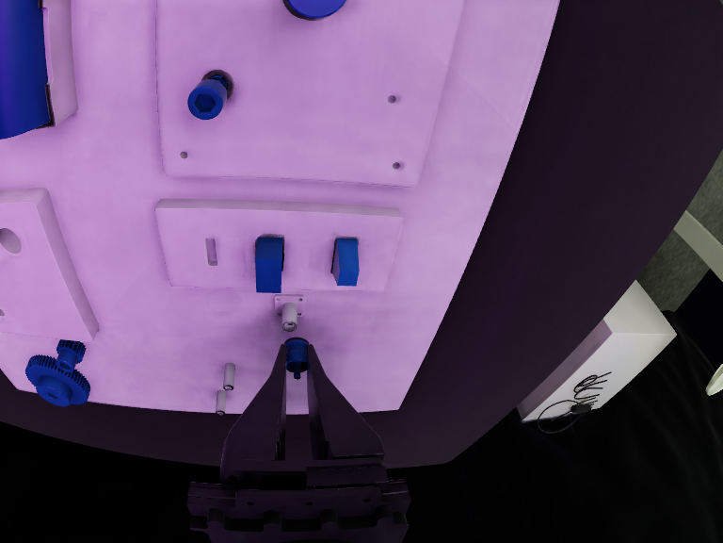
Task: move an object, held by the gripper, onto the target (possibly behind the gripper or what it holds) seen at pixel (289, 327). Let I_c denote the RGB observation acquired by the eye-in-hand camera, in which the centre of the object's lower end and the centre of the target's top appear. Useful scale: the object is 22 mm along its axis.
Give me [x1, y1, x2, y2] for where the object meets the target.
[230, 300, 330, 400]
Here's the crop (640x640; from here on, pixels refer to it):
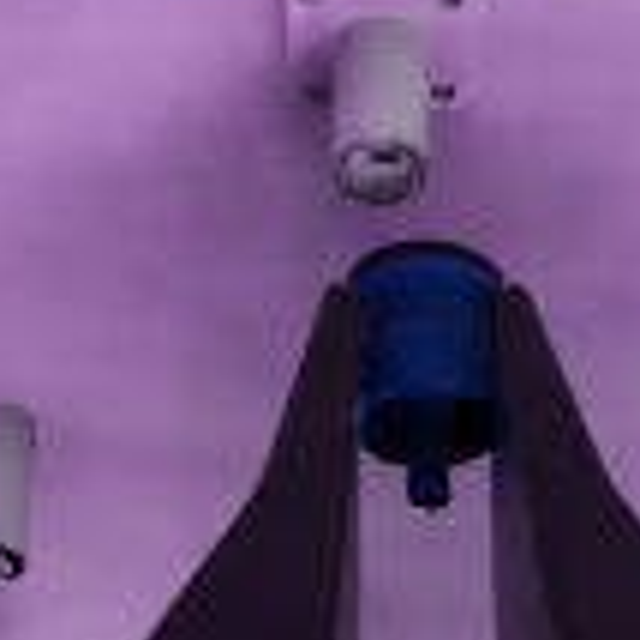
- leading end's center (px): (424, 286)
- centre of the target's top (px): (381, 174)
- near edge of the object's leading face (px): (423, 235)
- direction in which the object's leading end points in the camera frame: [-0.13, -0.66, 0.74]
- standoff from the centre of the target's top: 8 mm
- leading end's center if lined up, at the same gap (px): (382, 250)
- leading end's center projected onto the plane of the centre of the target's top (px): (422, 211)
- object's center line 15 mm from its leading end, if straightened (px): (430, 430)
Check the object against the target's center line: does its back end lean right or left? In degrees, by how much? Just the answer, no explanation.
1 degree left
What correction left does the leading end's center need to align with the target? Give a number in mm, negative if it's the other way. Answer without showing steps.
4
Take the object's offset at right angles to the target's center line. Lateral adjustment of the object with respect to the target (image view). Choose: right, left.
Left
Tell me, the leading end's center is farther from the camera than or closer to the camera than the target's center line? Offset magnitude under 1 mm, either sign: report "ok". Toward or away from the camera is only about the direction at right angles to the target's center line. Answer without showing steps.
farther
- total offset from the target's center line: 6 mm
